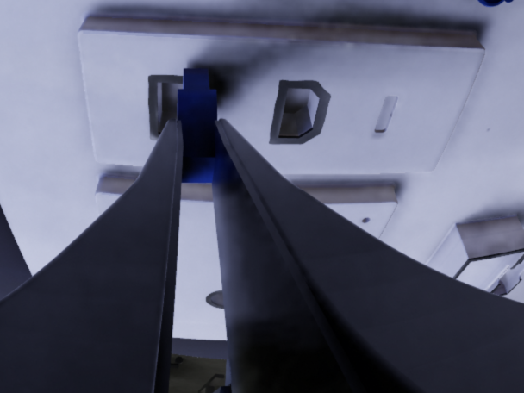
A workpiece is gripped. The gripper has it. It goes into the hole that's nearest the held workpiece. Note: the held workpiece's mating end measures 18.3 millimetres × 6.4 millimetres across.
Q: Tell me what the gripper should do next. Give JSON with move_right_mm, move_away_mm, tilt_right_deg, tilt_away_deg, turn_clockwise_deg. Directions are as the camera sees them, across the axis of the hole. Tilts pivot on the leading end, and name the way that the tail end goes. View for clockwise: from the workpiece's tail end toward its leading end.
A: {"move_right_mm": -6.2, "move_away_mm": 7.6, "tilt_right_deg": -5, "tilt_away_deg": -4, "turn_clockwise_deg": 0}

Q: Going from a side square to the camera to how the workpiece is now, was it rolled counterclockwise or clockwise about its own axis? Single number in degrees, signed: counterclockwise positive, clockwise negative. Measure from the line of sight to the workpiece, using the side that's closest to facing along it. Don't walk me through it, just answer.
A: -4

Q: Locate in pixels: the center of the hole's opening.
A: (170, 110)

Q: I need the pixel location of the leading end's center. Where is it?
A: (194, 94)

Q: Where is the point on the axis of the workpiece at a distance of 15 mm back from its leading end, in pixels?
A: (195, 135)

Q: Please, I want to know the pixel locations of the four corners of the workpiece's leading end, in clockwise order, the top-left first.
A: (183, 68), (208, 68), (204, 118), (182, 118)

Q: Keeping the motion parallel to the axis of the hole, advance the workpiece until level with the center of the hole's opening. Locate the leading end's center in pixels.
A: (194, 92)

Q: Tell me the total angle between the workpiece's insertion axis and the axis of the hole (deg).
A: 7
